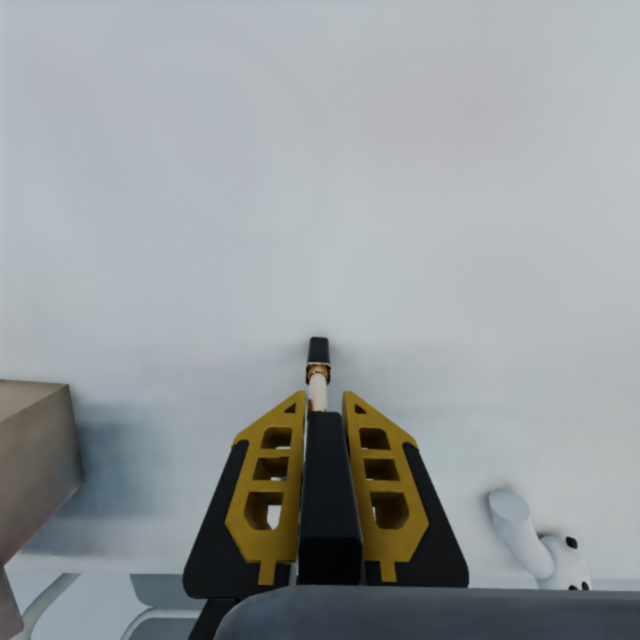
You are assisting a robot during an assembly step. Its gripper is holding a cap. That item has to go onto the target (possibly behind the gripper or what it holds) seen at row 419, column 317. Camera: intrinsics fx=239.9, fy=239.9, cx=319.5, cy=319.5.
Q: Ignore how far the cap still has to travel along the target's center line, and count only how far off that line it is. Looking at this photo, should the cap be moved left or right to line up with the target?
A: It should be moved left.
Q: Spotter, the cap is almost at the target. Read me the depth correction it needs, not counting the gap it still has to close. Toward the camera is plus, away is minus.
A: +3 mm
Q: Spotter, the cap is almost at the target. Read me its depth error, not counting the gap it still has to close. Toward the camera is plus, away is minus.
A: -3 mm
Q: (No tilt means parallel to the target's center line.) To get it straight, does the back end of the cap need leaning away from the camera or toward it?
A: Away from the camera
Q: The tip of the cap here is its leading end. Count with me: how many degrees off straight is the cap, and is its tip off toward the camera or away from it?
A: 8 degrees, away from the camera.
